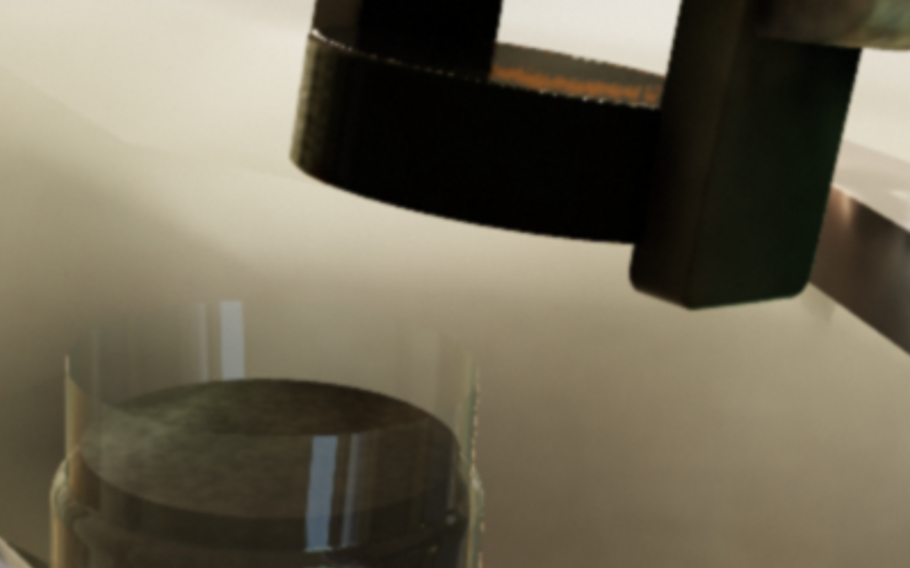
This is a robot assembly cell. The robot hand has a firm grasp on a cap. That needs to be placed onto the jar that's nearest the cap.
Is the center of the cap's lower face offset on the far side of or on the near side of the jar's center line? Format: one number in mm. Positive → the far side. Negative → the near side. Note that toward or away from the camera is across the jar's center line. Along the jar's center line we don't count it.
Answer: 11.5
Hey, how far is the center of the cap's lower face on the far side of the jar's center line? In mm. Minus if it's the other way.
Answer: 11.5
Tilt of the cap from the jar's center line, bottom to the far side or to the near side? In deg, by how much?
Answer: 5° to the near side
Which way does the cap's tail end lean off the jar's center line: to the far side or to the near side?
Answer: Far side
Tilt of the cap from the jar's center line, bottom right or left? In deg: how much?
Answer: 6° left
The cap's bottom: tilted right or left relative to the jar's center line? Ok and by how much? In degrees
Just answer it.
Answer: 6° left
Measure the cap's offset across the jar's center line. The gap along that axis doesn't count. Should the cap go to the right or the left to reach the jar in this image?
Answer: The left
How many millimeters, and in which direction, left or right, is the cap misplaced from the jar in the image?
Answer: 22.0 mm, right
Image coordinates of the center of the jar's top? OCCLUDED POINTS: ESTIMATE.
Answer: (273,442)
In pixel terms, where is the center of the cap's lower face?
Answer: (509,192)
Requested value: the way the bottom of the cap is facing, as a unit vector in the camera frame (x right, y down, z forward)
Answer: [-0.18, 0.96, 0.20]
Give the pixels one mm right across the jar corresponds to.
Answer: 10.4
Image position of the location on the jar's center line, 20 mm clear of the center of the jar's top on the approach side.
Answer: (280,247)
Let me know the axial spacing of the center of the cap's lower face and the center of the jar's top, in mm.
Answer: 23.9
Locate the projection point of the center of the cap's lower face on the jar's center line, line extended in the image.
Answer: (282,208)
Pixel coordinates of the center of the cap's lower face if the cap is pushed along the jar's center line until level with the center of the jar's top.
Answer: (494,411)
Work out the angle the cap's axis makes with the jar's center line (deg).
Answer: 7
